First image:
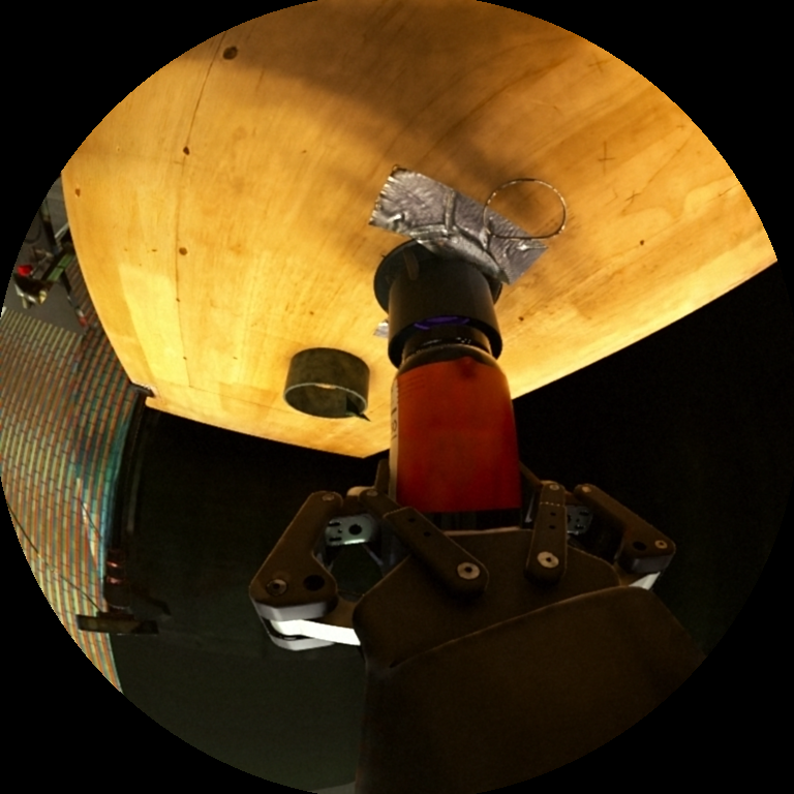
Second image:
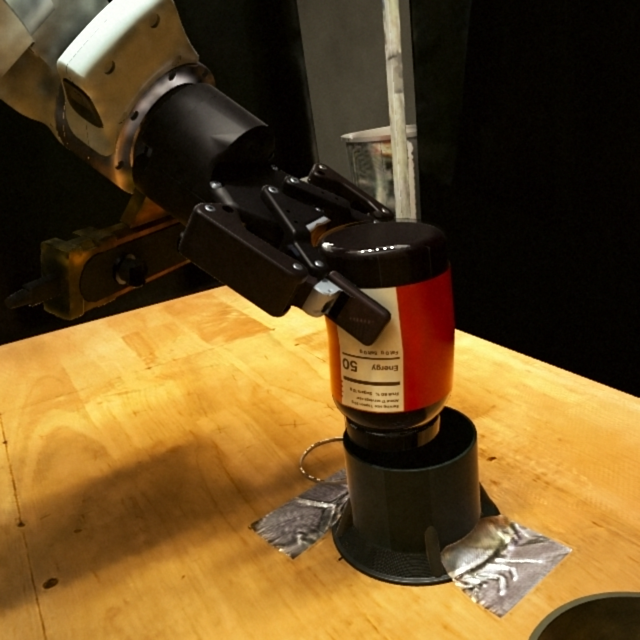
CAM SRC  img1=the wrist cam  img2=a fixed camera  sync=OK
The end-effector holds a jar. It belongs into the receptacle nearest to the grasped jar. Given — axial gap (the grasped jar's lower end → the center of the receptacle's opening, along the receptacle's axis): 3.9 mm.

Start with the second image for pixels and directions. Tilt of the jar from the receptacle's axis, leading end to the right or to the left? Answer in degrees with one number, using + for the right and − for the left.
-1
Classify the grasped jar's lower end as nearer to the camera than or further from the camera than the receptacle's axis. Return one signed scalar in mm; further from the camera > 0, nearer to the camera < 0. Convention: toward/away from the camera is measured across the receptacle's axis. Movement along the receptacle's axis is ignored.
+2.3
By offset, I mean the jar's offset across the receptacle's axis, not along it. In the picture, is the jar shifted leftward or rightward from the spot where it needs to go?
It's shifted leftward.
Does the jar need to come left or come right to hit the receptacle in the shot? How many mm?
Right, 9.5 mm
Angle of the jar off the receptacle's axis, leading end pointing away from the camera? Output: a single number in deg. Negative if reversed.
+1
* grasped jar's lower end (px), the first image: (446, 350)
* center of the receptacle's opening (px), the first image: (445, 354)
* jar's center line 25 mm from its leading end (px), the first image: (449, 385)
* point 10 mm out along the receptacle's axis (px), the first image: (446, 366)
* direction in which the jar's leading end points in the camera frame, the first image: [0.02, -0.91, 0.41]
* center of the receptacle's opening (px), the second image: (408, 432)
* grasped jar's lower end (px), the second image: (392, 426)
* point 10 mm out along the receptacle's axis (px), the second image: (407, 418)
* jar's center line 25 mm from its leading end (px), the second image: (389, 389)
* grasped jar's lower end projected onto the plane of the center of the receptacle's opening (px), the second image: (392, 431)
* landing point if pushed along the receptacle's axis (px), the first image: (445, 345)
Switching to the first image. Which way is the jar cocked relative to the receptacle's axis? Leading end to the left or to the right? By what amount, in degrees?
0°
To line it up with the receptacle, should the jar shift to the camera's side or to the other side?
the other side
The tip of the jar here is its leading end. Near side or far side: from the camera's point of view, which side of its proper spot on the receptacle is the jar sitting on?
Near side
